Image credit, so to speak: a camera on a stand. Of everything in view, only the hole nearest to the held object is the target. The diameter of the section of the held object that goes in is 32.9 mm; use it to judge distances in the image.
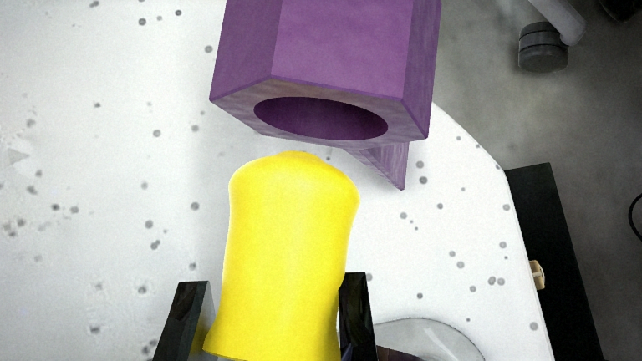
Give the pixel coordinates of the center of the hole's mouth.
(320, 120)
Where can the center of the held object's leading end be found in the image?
(300, 153)
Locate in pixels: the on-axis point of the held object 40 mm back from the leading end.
(278, 315)
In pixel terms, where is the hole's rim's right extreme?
(387, 130)
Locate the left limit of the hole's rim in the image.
(253, 111)
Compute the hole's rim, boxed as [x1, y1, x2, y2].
[253, 96, 388, 140]
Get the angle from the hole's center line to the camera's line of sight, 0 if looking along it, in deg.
73.2°
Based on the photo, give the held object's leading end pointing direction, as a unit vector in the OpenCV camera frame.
[0.13, -0.97, 0.19]
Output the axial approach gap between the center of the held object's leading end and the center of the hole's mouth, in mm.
9.8 mm
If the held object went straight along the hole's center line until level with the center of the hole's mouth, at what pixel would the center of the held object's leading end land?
(305, 117)
